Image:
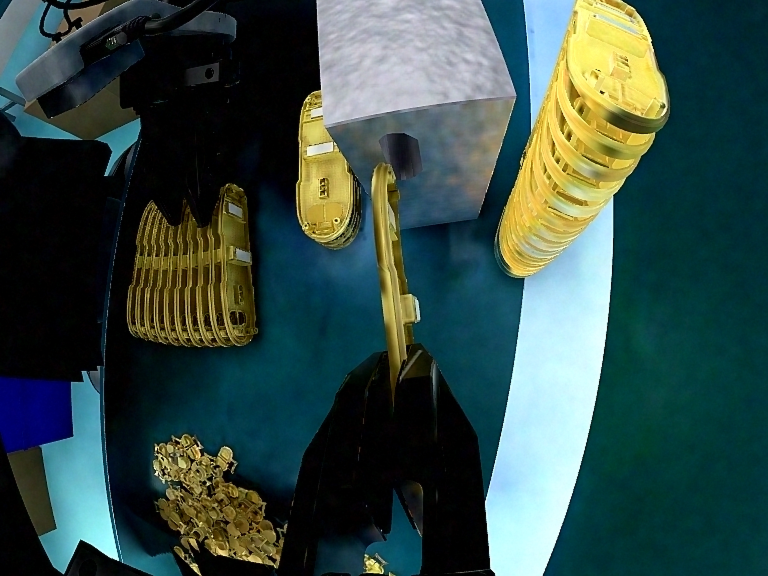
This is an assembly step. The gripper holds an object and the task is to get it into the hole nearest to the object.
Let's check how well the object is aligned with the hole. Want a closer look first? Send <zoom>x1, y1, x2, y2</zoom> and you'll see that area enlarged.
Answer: <zoom>220, 90, 570, 440</zoom>
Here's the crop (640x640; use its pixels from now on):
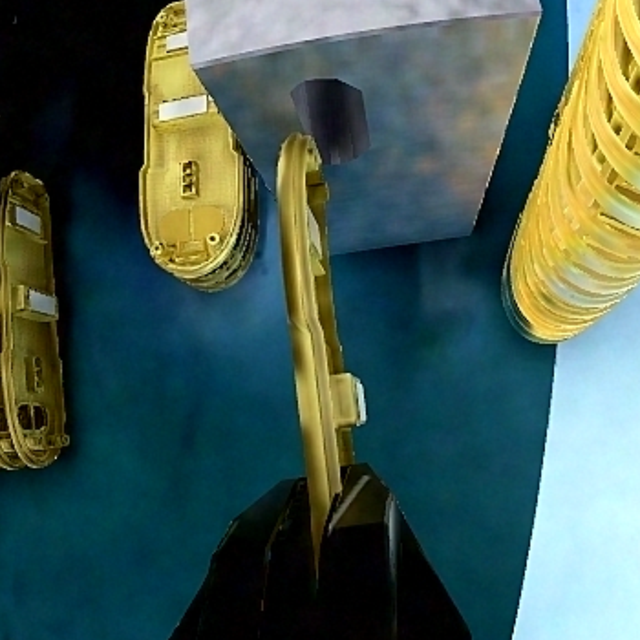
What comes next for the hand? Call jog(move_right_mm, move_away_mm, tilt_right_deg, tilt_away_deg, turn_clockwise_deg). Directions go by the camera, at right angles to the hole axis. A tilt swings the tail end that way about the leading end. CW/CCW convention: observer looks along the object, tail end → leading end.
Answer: jog(6.6, -1.7, 0, -1, 0)
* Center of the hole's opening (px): (335, 126)
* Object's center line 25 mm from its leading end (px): (317, 278)
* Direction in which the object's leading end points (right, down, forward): [-0.11, -0.99, 0.09]
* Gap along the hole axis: 1.9 mm
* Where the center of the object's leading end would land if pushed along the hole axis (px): (299, 135)
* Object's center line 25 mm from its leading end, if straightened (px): (318, 278)
